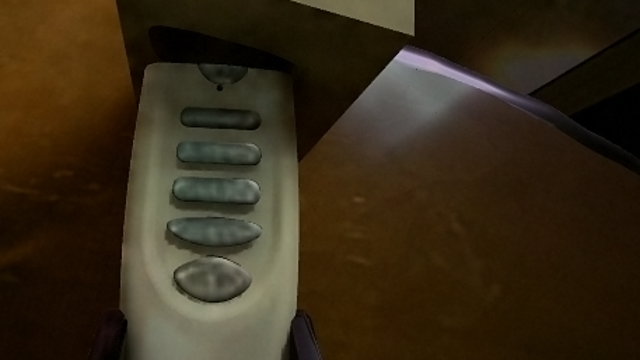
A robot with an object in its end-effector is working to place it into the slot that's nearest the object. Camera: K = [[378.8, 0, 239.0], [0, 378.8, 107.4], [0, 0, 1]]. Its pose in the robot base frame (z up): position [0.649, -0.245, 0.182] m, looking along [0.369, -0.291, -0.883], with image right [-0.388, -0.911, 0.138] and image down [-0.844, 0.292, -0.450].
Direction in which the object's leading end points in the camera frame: [0.02, -0.96, 0.29]
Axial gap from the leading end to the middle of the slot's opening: 5.7 mm
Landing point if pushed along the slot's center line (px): [223, 61]
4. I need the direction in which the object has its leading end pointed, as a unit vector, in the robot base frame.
[0.91, -0.38, 0.17]
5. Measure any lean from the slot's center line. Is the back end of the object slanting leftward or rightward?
It slants rightward.
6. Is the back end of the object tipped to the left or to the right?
right
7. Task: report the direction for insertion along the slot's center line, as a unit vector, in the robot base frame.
[0.81, -0.59, 0.00]
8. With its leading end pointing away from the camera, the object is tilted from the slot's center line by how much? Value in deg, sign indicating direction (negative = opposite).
-9
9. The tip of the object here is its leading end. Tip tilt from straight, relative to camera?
9° toward the camera.
